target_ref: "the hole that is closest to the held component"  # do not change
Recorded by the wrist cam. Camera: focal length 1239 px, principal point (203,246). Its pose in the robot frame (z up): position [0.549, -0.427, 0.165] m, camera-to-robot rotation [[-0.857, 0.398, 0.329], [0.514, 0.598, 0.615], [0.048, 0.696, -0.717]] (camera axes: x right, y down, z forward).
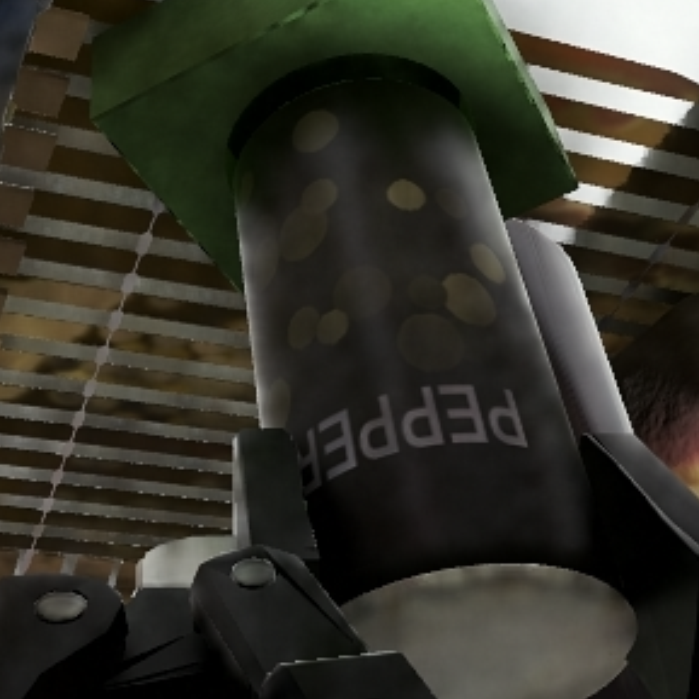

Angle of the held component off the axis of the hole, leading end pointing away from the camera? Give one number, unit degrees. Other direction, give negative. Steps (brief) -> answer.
If it were straight, the held component would be seen about 42° from end-on
It's seen about 43° from end-on
Its back end leans 43 - 42 = 1° away from the camera, so its leading end points toward the camera
Answer: -1

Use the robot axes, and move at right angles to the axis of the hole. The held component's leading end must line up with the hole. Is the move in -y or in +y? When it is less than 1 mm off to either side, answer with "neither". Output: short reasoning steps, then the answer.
Move right ≈ -0.1 mm, along [-0.95, 0.30, 0.00]
Move away from the camera ≈ -2.0 mm, along [0.30, 0.95, 0.00]
y: -0.1 × 0.3 + -2.0 × 0.95 = -1.9 mm
Answer: -y

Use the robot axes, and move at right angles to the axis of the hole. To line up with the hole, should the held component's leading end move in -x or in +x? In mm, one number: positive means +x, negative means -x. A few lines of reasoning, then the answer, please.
Move right ≈ -0.1 mm, along [-0.95, 0.30, 0.00]
Move away from the camera ≈ -2.0 mm, along [0.30, 0.95, 0.00]
x: -0.1 × -0.95 + -2.0 × 0.3 = -0.5 mm
Answer: -0.5

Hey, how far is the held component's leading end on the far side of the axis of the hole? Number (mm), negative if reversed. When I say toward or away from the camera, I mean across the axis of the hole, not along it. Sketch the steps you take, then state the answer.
Leading end at (353,167), hole at (349,155)
Gap along the axis ≈ 0.9 mm
Pushed straight in, it lands at (352,164)
Its miss has a component of 8.9 px away from the camera
Scale that way ≈ 4.45 px/mm
Offset = 8.9 / 4.45 = 2.0 mm
Answer: +2.0

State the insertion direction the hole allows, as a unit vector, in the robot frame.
[0.00, 0.00, -1.00]

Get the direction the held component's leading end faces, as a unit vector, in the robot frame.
[0.01, -0.02, -1.00]

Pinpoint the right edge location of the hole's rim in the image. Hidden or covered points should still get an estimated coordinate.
(475,128)

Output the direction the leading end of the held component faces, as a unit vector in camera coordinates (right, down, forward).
[-0.07, -0.71, 0.71]

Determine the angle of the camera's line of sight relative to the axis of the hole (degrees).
41 degrees

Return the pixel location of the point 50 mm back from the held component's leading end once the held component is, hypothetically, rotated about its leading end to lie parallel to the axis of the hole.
(400,398)
